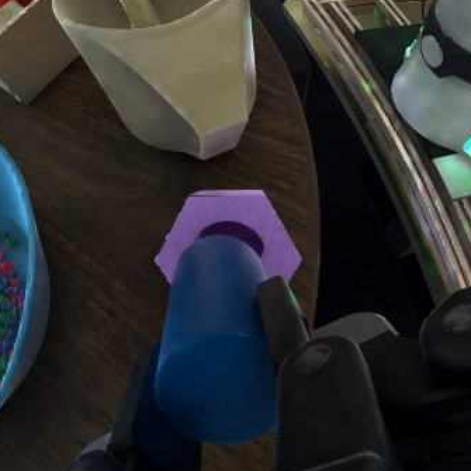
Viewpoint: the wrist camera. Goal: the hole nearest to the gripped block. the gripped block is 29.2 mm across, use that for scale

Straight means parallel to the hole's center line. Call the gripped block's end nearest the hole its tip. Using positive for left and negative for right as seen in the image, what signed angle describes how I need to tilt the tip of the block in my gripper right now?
-6°

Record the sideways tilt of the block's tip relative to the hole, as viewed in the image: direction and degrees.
Left, 6°

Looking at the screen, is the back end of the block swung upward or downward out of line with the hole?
downward

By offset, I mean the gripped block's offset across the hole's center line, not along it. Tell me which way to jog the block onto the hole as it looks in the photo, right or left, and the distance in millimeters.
Right, 1.6 millimeters
